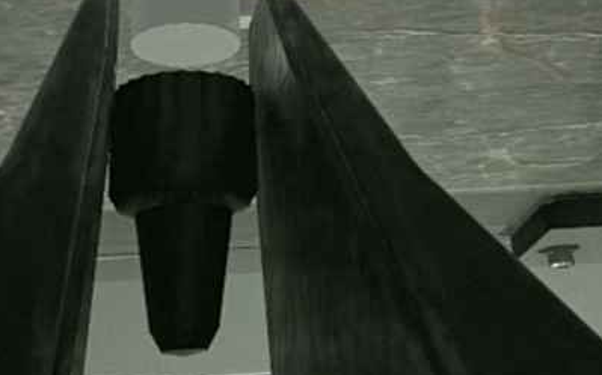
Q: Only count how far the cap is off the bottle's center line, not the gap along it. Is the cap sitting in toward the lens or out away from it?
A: out
